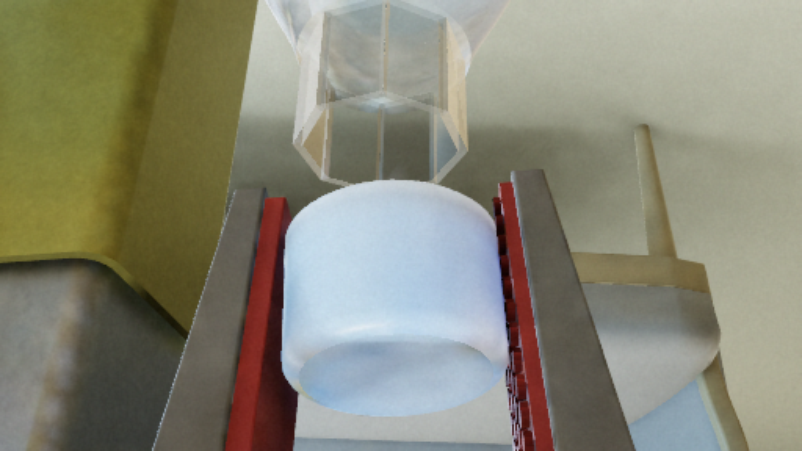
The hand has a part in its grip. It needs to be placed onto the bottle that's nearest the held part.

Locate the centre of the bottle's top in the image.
(380, 148)

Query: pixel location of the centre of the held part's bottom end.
(391, 240)

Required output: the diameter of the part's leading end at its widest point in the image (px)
212 px

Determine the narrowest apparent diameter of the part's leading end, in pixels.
118 px

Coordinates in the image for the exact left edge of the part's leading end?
(285, 241)

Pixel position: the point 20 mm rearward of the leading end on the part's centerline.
(395, 361)

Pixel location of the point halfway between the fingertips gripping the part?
(394, 245)

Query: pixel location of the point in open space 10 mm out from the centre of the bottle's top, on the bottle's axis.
(378, 203)

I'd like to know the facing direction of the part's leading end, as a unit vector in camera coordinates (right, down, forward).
[-0.04, -0.82, 0.57]

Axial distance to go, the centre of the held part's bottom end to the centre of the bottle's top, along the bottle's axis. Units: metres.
0.0125 m

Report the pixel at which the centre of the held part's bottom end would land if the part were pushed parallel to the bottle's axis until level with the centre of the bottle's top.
(393, 172)

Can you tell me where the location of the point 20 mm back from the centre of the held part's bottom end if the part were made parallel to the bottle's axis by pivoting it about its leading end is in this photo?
(387, 365)

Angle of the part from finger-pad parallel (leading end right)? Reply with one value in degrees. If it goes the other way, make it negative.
-1

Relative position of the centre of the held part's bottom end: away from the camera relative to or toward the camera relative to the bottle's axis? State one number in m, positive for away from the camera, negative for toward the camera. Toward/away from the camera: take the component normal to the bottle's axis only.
0.0064

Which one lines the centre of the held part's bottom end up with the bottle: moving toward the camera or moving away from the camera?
Toward

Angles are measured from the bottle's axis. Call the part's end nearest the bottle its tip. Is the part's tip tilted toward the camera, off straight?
No.

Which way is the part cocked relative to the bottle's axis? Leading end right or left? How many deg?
Left, 3 degrees

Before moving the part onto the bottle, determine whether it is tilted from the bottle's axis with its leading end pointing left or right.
Left

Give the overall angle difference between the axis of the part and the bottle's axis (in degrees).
5 degrees
